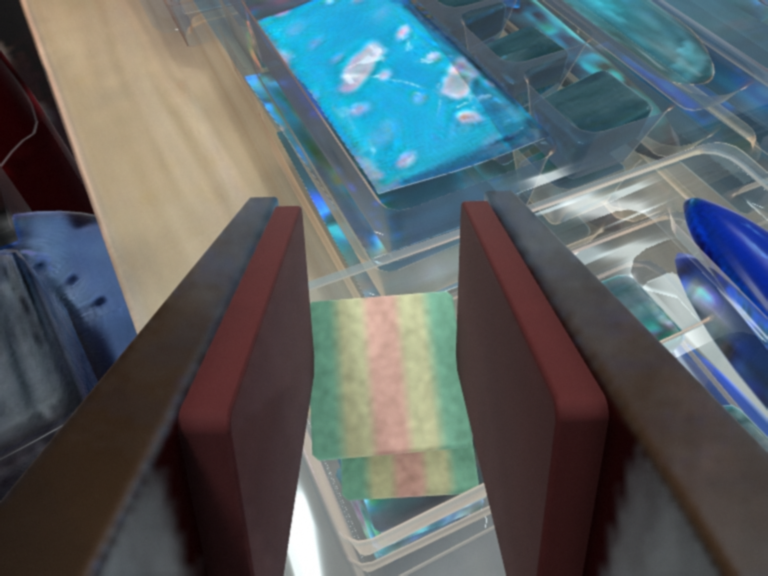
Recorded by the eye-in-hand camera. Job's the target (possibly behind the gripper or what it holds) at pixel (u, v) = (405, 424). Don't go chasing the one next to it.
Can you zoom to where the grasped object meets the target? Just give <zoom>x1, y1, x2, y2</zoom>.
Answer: <zoom>240, 210, 520, 490</zoom>
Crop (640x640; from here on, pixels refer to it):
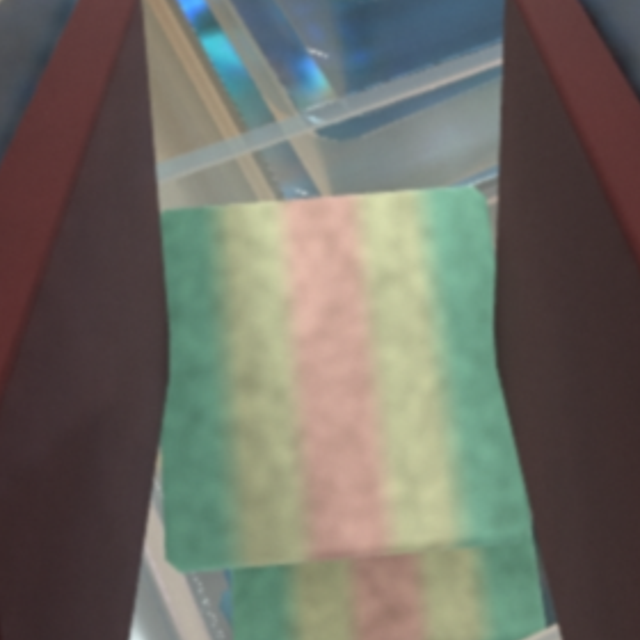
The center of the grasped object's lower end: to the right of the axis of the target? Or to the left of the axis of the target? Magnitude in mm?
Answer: Left, 3.1 mm
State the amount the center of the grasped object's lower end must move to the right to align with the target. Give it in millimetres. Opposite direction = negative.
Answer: 3.1
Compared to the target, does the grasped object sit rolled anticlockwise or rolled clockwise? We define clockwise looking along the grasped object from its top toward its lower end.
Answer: Anticlockwise
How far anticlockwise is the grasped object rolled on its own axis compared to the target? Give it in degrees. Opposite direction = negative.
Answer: 2
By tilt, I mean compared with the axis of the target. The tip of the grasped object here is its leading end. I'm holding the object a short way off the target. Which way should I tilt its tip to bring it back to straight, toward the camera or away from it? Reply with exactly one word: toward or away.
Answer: toward
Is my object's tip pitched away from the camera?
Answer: Yes.
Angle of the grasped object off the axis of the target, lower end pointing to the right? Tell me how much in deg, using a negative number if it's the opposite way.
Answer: -1
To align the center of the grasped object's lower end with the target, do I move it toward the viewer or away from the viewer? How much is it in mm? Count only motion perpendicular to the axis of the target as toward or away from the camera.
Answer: Toward, 0.2 mm
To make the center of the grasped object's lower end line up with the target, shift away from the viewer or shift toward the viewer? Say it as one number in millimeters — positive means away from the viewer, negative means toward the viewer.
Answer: -0.2
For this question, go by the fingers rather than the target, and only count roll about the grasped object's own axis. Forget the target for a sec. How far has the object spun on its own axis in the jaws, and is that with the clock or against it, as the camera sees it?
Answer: 3 degrees against the clock
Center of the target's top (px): (378,490)
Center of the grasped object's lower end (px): (333,376)
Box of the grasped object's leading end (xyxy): [155, 197, 528, 575]
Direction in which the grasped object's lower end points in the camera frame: [0.00, 0.37, 0.93]
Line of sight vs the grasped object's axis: 14°
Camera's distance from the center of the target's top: 9.8 cm
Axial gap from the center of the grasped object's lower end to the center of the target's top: 16.1 mm
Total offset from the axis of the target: 3.1 mm
